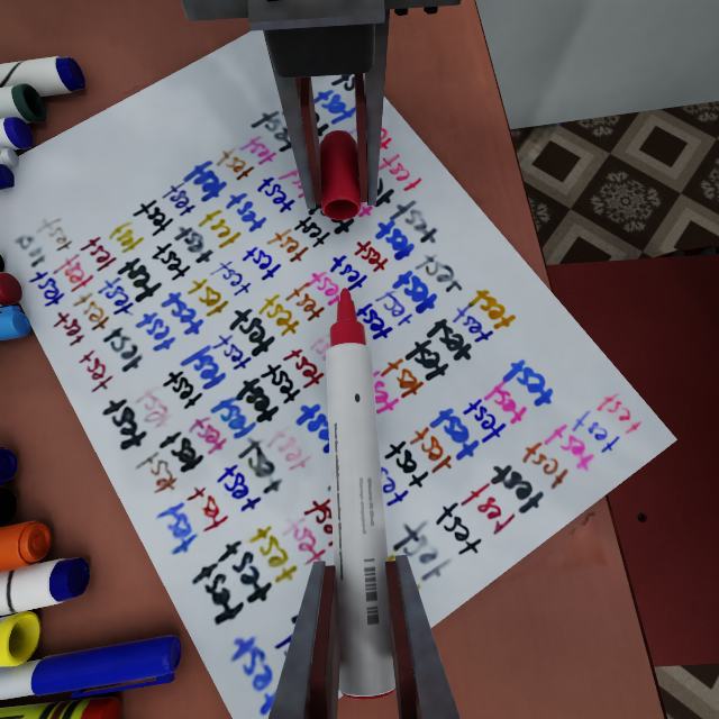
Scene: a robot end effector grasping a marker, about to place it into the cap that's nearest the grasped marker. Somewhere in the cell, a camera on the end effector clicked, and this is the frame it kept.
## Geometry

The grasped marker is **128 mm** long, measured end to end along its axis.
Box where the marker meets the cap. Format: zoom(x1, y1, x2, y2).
zoom(190, 140, 430, 380)
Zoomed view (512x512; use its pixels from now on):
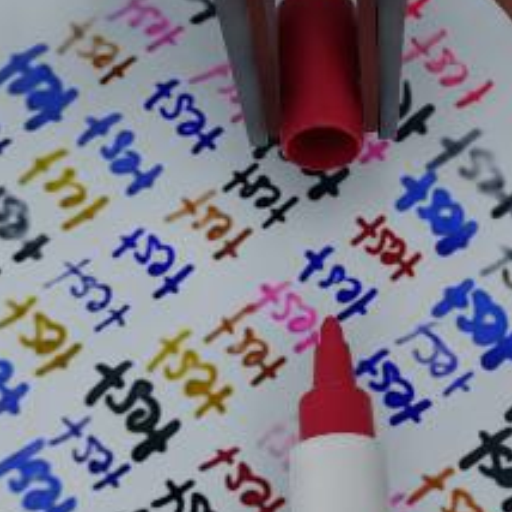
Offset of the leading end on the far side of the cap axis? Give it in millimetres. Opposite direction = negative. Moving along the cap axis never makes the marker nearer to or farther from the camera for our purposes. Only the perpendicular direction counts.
-4
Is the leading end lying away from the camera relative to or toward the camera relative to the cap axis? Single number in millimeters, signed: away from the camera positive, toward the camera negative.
-4
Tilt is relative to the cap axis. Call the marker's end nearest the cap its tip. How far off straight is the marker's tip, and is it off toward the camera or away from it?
8°, away from the camera
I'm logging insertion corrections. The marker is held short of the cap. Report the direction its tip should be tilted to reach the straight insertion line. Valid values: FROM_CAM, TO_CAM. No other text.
TO_CAM
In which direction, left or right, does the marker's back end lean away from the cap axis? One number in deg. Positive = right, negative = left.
1
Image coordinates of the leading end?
[330, 315]
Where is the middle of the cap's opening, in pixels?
[322, 148]
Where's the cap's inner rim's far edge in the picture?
[323, 168]
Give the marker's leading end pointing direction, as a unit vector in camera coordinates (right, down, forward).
[-0.06, -0.93, 0.37]
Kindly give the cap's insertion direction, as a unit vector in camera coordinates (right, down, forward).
[-0.05, -0.97, 0.24]
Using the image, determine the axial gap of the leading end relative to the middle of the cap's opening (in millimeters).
37 mm
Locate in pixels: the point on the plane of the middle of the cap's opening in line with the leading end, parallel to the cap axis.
[321, 135]
